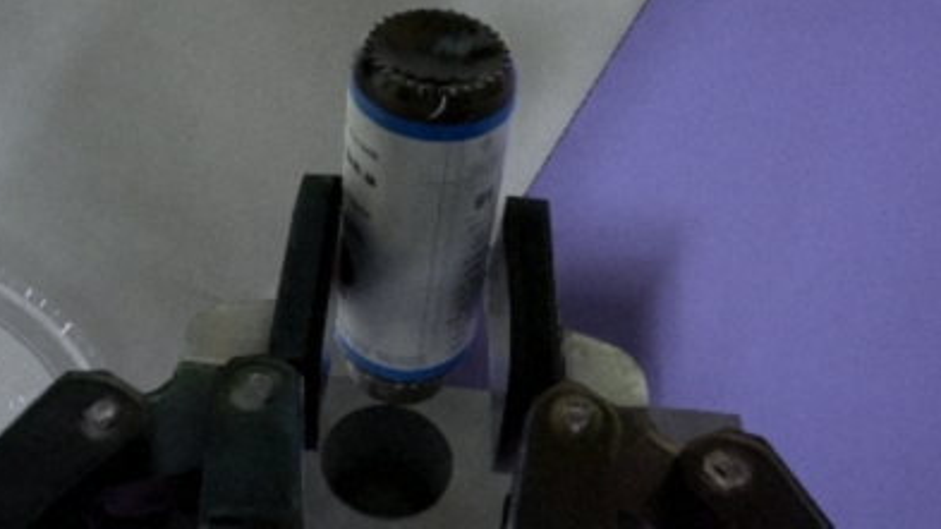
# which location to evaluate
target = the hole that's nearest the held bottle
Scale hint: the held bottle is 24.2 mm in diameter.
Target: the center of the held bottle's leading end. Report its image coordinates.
(399, 362)

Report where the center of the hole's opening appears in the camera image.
(387, 459)

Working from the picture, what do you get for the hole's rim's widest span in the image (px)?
133 px

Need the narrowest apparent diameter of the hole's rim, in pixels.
113 px

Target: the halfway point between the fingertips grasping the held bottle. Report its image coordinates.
(415, 226)

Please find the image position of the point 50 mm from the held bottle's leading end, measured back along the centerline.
(424, 154)

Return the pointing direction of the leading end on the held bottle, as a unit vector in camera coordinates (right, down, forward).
[-0.08, 0.78, 0.63]

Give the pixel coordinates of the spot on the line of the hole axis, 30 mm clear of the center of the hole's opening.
(401, 354)

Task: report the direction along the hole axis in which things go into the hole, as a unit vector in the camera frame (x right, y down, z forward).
[-0.09, 0.80, 0.60]

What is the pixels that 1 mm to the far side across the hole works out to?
4.5

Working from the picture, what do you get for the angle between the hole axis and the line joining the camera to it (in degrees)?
36 degrees

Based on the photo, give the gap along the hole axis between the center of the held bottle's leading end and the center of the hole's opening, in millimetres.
23.4 mm

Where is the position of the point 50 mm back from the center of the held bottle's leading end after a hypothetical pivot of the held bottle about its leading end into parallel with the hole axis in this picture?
(427, 147)

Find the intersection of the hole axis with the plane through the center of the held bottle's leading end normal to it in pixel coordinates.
(397, 379)

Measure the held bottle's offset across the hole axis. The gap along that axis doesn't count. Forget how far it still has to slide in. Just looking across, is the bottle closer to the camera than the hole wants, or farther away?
farther away

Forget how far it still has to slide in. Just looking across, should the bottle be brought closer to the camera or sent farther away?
closer

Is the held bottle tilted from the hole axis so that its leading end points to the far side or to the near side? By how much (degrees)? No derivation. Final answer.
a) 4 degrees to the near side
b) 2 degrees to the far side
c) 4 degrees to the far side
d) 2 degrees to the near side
b
